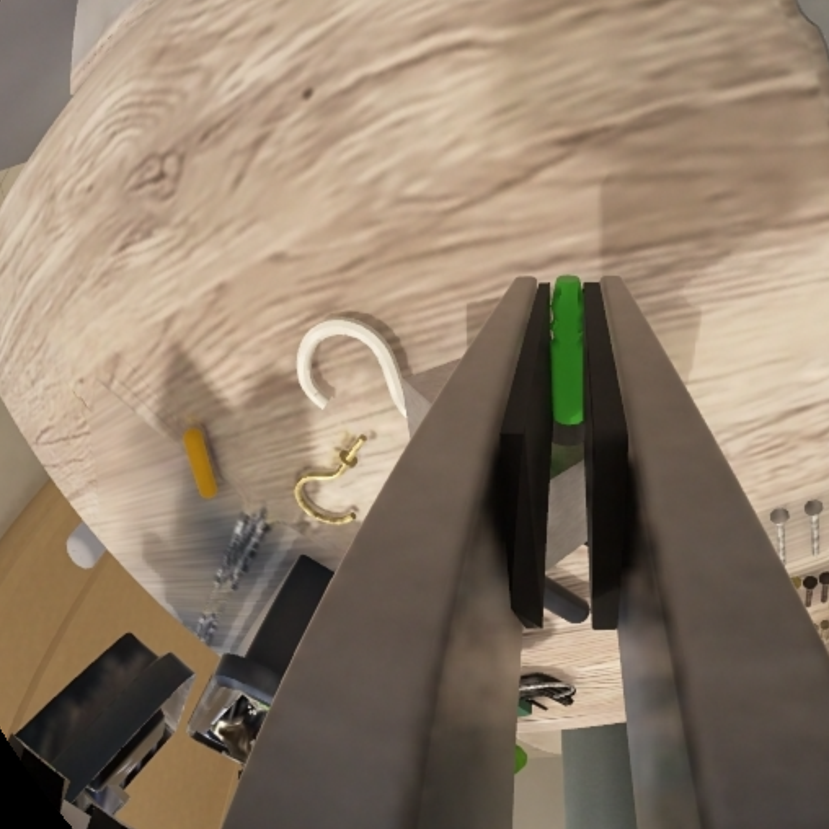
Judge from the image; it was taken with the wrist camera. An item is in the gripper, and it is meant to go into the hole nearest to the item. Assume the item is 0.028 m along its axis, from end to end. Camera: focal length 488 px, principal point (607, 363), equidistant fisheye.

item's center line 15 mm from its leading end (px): (568, 346)
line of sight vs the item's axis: 54°
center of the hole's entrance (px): (566, 431)

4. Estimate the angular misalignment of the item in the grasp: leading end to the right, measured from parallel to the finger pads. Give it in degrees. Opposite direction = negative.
0
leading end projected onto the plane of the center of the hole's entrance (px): (568, 431)
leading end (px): (569, 414)
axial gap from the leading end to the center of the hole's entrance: 4.2 mm

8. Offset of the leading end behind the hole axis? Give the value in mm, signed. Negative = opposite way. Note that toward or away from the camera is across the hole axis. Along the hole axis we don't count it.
0.1

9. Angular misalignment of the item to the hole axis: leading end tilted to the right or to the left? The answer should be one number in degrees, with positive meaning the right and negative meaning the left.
4

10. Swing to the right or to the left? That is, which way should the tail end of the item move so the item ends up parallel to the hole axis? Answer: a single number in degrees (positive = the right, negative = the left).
4
